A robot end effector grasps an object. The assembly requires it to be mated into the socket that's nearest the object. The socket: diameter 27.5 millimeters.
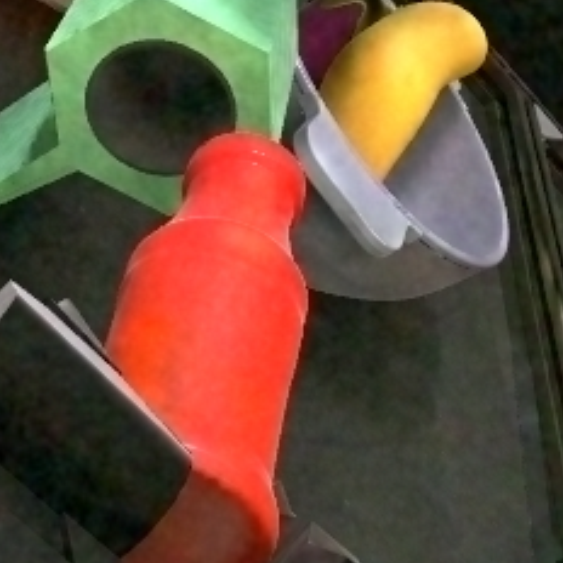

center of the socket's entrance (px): (159, 110)
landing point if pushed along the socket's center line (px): (259, 124)
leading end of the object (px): (246, 178)
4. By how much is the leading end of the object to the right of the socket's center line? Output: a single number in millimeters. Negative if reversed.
19.0
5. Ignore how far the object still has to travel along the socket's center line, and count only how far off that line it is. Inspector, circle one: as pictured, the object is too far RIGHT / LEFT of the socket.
Right
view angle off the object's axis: 38 deg
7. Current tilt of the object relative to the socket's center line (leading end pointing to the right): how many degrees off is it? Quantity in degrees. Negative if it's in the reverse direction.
1
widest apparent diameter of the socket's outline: 143 px
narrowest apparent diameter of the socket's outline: 123 px
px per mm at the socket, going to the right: 5.2
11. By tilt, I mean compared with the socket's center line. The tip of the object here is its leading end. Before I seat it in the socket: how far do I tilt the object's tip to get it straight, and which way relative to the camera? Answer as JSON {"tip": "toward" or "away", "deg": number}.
{"tip": "away", "deg": 6}
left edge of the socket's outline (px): (91, 89)
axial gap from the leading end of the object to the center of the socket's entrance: 19.7 mm
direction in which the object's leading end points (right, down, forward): [0.23, -0.63, 0.74]
